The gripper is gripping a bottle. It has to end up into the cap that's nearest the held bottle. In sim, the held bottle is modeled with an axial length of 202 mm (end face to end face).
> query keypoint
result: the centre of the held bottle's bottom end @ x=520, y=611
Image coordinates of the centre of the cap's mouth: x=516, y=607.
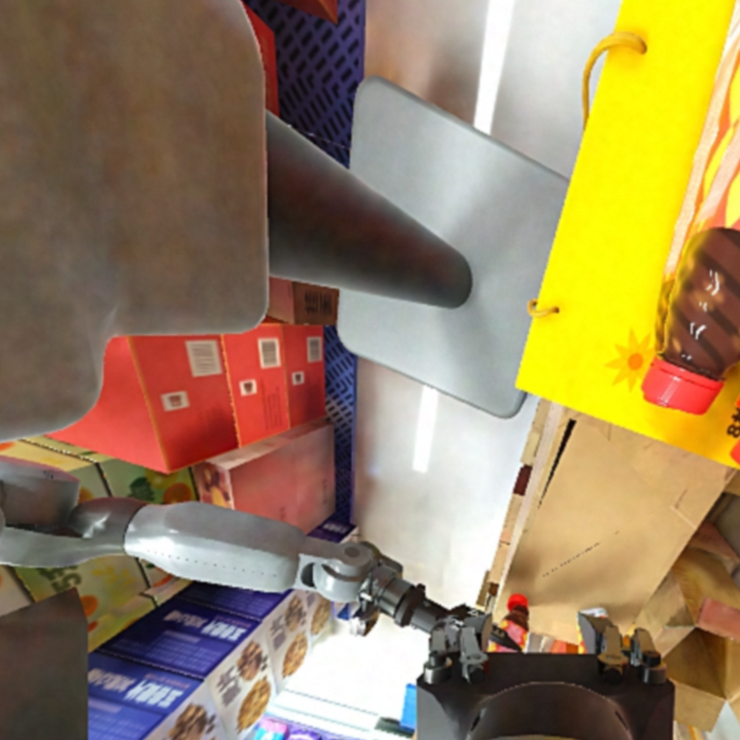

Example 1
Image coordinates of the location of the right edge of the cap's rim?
x=525, y=608

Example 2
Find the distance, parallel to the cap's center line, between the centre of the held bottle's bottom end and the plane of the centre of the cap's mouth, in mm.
Hard to tell from this far: roughly 0 to 30 mm. A closer look would help.

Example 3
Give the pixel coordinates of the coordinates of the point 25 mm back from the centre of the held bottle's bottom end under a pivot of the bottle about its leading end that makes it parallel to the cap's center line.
x=519, y=621

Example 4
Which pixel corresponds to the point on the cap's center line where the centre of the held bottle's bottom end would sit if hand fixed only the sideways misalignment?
x=516, y=610

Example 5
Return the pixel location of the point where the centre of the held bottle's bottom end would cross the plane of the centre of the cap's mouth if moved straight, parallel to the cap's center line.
x=521, y=608

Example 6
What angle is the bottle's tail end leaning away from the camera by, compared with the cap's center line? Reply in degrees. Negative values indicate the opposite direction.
-3

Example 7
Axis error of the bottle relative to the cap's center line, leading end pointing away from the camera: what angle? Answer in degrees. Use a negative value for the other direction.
3

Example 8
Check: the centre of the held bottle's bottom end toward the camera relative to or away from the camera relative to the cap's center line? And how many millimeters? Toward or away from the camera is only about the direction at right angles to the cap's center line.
Hard to tell from this view: probably between 6 mm toward and 13 mm away. I'd look again from closer, or from another side.

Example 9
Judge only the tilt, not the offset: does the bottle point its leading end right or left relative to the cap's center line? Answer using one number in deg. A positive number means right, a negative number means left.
10

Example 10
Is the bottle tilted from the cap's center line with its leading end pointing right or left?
Right
